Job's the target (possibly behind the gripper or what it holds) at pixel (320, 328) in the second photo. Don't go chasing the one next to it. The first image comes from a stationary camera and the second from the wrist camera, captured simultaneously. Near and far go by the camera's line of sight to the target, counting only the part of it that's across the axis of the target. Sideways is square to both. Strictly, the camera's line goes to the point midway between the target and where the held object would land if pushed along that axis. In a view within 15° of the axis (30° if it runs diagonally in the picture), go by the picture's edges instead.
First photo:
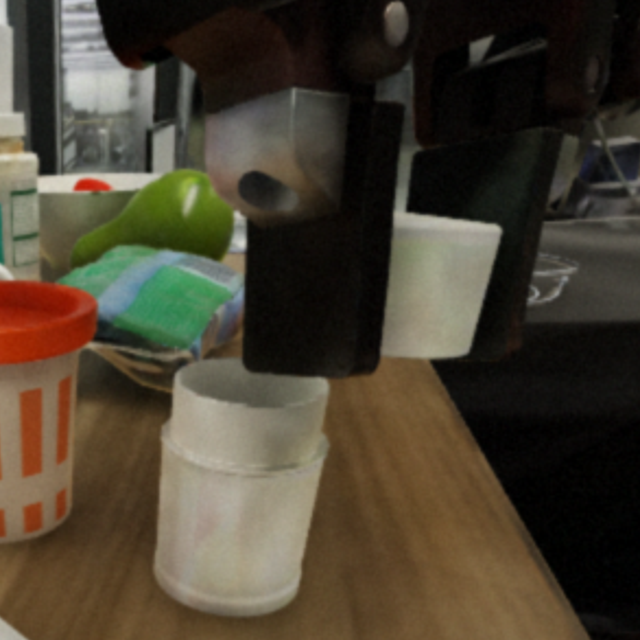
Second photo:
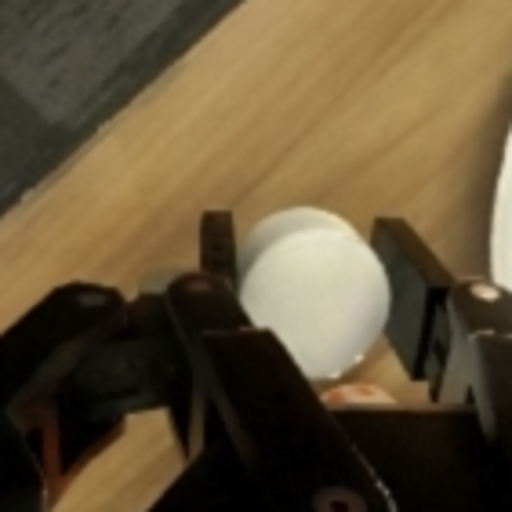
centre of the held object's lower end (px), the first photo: x=363, y=340
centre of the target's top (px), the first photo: x=249, y=379
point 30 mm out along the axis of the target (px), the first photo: x=270, y=214
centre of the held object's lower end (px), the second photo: x=300, y=275
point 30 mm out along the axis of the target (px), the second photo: x=363, y=374
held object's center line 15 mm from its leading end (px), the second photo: x=311, y=297
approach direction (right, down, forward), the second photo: [-0.14, -0.22, 0.96]
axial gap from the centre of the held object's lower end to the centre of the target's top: 0.97 cm
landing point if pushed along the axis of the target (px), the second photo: x=289, y=265
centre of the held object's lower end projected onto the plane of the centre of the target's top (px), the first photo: x=353, y=393

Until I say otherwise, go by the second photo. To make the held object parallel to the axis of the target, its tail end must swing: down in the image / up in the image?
up

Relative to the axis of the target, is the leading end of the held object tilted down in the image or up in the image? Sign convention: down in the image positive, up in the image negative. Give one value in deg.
-3

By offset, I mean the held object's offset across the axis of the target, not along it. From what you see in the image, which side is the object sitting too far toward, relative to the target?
The left

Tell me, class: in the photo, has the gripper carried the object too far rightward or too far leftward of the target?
It has carried it too far leftward.

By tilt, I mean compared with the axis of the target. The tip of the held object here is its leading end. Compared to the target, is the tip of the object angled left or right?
Right.

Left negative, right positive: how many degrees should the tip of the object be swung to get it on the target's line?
-7°

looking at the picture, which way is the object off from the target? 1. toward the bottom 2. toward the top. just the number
2

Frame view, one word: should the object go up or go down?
down
